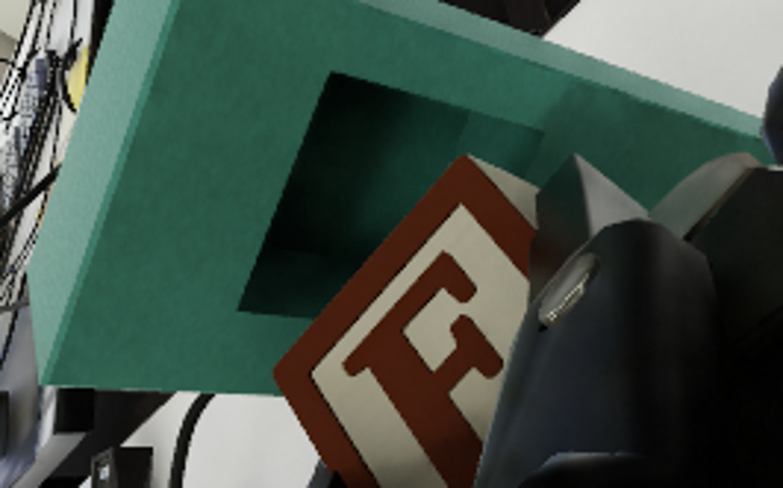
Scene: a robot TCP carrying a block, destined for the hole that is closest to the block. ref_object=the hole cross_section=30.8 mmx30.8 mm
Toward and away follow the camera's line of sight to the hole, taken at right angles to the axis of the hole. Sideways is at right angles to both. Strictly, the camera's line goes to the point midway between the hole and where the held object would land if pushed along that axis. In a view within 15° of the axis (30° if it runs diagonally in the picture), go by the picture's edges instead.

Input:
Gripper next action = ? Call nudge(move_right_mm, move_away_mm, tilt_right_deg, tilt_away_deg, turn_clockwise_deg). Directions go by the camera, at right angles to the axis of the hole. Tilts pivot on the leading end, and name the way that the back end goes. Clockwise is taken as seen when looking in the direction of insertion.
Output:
nudge(0.6, -0.1, 1, -20, -15)

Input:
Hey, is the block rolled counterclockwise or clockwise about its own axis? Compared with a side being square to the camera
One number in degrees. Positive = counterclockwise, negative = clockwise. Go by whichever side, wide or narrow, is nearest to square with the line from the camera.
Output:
20

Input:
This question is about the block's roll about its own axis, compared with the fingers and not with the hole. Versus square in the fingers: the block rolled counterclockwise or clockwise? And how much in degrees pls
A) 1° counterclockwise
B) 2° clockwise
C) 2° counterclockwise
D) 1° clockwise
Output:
B

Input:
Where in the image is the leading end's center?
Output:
(445, 282)

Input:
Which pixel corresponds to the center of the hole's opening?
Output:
(399, 216)

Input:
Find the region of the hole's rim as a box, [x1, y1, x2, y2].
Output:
[235, 70, 546, 333]

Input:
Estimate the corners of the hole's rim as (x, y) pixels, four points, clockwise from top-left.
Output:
(330, 70), (546, 131), (453, 333), (235, 311)

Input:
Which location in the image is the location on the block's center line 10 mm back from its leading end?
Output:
(498, 350)

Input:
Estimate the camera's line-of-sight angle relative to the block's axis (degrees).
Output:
63°

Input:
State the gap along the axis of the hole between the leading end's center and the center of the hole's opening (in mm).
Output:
14 mm

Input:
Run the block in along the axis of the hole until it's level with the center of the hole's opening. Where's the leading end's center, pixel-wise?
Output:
(395, 220)
